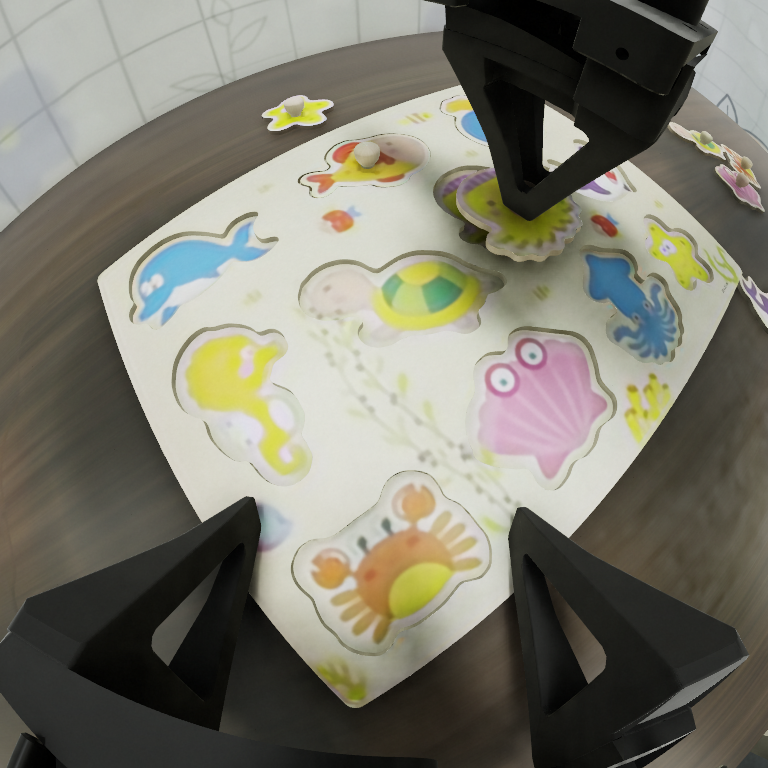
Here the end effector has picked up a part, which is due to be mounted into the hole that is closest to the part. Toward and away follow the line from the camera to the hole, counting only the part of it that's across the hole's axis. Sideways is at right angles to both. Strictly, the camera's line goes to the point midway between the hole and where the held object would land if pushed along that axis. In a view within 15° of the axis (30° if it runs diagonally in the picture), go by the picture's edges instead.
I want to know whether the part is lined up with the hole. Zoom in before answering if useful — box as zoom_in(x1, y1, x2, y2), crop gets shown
zoom_in(400, 130, 680, 410)
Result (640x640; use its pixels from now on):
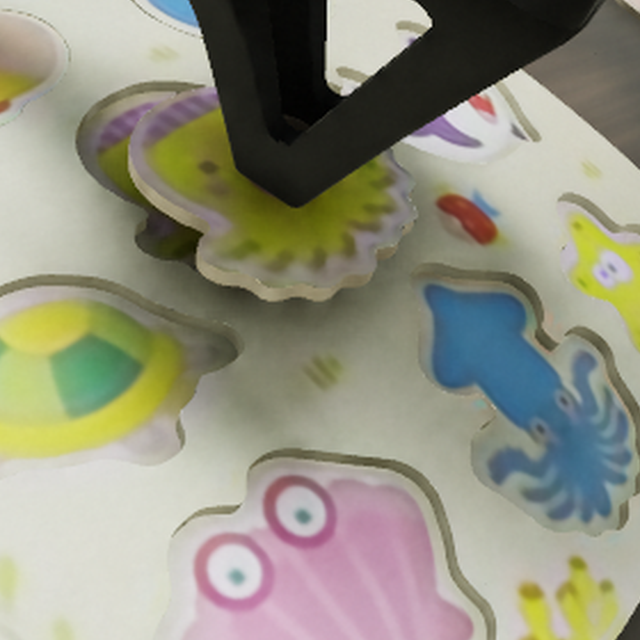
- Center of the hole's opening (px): [218, 169]
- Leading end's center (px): [275, 188]
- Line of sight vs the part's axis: 50°
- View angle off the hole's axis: 50°
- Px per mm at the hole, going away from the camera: 3.0
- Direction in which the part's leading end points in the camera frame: [0.08, 0.37, 0.92]
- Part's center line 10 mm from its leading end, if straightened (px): [289, 152]
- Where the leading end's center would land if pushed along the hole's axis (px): [265, 215]
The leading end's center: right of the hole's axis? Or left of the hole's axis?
Right
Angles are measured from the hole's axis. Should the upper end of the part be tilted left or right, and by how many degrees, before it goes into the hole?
Right, 4 degrees
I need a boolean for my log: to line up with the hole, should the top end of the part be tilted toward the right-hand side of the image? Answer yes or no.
yes
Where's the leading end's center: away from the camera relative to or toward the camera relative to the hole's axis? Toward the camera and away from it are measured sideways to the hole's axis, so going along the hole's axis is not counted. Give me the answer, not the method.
Toward
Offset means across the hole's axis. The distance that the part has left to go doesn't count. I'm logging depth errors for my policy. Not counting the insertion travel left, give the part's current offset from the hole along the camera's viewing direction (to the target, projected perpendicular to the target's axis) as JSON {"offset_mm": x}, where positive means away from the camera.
{"offset_mm": -8.7}
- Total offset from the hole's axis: 14.9 mm
